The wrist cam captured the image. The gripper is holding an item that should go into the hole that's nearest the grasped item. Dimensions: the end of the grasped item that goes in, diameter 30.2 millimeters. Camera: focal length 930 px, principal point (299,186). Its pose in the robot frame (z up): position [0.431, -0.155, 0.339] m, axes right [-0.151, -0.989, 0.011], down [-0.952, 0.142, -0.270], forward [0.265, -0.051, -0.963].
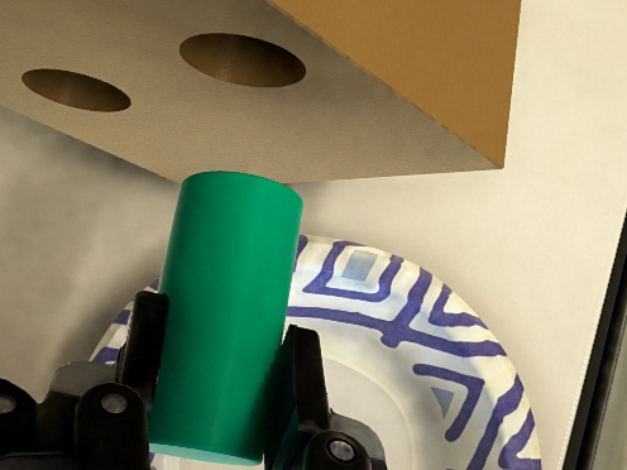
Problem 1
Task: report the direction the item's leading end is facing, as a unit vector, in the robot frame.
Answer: [0.95, -0.29, -0.10]
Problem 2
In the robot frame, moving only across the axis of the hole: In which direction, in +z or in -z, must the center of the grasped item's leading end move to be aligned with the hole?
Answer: +z
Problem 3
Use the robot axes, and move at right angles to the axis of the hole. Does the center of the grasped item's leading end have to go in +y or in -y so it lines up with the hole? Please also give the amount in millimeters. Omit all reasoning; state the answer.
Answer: 5.3 mm +y
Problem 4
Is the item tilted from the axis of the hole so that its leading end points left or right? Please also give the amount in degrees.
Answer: 0°
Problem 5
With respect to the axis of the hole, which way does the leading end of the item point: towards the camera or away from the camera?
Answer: Away
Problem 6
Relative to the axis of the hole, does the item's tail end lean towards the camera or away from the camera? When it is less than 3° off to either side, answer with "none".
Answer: Towards
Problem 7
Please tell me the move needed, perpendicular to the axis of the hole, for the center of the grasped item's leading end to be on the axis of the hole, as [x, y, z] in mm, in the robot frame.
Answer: [1.7, 5.3, 3.8]
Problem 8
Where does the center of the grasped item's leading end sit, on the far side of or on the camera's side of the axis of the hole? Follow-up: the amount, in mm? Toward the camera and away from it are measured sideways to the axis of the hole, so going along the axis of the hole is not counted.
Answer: 3.2 mm to the far side
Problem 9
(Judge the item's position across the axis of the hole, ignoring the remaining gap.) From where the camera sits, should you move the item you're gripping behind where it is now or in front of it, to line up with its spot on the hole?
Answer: In front
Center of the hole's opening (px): (242,62)
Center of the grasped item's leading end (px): (242,194)
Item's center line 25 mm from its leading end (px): (224,294)
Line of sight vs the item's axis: 70°
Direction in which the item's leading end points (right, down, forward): [0.14, -0.92, 0.36]
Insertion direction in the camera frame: [0.16, -0.95, 0.27]
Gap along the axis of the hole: 32.4 mm
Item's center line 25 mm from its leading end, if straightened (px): (223,296)
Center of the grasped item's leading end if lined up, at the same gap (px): (218,186)
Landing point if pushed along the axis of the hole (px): (265,71)
